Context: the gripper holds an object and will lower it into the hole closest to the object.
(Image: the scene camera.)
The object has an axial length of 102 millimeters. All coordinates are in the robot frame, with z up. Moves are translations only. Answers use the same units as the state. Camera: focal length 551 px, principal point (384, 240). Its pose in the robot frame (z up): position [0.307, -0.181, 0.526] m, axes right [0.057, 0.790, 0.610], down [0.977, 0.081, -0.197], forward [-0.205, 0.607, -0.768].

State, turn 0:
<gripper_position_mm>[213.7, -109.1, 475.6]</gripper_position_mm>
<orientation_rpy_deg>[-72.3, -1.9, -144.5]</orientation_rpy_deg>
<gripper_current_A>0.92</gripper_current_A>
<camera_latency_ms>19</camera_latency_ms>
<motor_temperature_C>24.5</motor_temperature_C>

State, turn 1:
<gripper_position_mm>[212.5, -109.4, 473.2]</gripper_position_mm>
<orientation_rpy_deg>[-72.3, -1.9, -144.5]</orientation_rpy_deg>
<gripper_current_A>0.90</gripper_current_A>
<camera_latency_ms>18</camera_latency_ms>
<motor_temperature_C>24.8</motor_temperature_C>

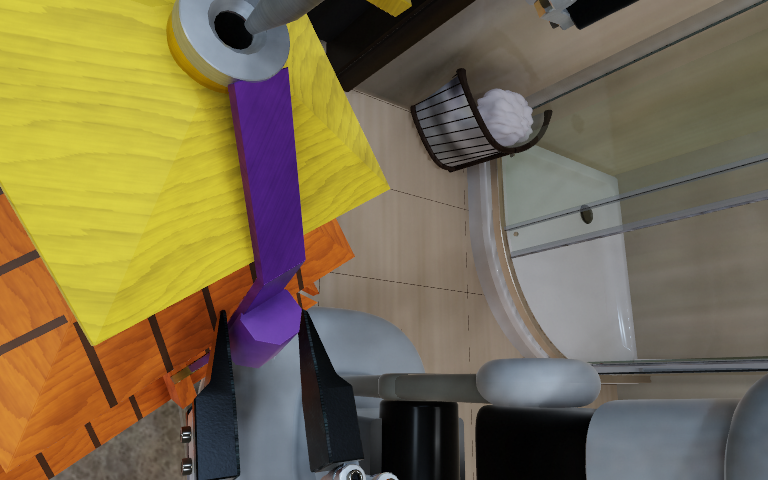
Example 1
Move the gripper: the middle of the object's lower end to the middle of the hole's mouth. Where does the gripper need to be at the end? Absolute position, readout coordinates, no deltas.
[210.0, -110.8, 469.4]
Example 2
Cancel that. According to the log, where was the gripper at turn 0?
[213.7, -109.1, 475.6]
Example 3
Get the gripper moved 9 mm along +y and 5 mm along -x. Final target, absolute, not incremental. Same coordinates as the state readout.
[207.5, -100.4, 473.2]
